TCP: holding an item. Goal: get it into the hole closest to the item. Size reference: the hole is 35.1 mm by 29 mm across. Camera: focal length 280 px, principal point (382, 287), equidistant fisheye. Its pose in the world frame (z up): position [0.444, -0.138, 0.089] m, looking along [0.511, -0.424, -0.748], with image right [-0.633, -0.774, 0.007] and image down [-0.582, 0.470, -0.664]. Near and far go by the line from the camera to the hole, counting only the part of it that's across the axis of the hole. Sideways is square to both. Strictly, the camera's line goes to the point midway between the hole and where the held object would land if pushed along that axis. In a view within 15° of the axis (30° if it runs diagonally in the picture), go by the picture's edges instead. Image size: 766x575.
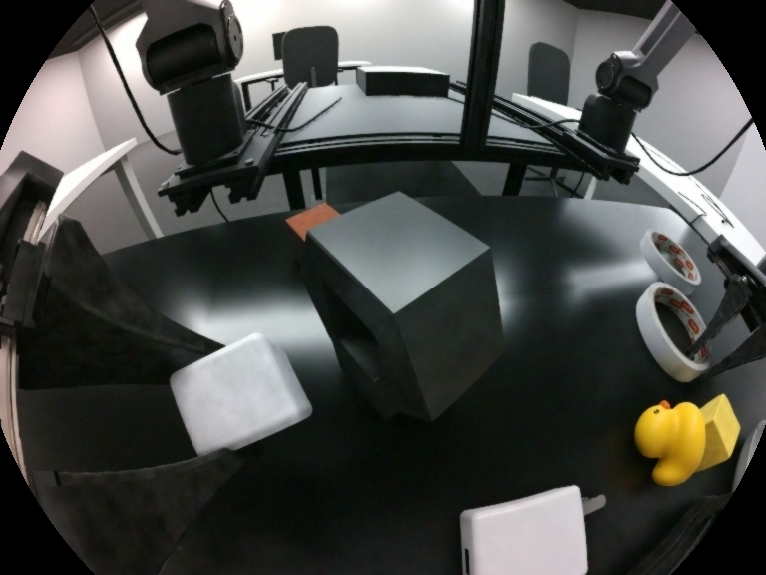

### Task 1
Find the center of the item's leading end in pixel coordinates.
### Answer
(291, 377)
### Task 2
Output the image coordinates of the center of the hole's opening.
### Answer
(351, 337)
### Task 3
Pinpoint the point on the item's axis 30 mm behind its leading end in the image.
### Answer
(215, 412)
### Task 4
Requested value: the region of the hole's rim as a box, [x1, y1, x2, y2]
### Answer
[321, 277, 378, 387]
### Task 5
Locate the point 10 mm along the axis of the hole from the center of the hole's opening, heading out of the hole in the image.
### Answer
(327, 353)
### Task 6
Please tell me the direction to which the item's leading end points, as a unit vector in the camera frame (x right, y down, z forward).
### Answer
[0.86, -0.42, 0.30]
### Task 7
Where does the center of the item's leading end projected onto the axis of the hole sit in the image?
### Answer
(290, 376)
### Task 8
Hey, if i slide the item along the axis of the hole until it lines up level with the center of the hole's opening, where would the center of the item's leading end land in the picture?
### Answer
(352, 338)
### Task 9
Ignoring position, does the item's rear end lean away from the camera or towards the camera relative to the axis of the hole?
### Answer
away
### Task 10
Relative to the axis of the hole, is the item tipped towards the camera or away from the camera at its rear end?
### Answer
away
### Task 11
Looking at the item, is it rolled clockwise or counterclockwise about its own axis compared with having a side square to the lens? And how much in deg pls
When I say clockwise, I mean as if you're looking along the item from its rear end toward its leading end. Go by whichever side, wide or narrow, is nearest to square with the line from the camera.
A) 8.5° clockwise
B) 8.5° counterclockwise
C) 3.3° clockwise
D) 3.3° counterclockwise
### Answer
B
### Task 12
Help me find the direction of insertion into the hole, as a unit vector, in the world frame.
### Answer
[0.00, -1.00, 0.00]
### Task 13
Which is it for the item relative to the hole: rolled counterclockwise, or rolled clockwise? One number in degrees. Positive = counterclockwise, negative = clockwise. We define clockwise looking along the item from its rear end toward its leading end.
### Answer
-19.6
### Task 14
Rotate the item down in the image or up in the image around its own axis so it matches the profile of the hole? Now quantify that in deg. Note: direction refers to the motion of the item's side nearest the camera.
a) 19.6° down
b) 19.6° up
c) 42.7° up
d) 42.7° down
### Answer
b
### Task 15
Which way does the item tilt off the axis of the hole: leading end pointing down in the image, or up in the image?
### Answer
down
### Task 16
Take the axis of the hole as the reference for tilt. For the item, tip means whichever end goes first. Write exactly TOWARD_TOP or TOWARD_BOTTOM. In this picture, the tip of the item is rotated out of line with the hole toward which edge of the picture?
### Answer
TOWARD_BOTTOM
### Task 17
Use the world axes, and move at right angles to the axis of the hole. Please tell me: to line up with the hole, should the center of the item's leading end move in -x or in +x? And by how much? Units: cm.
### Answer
0.0 cm
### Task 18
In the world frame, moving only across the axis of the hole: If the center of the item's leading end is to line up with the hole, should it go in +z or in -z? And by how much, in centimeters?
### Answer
0.0 cm
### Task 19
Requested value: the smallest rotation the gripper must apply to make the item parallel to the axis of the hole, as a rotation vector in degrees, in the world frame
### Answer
[4, 0, 9]
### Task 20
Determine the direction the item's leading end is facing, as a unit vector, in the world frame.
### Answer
[-0.15, -0.99, 0.06]
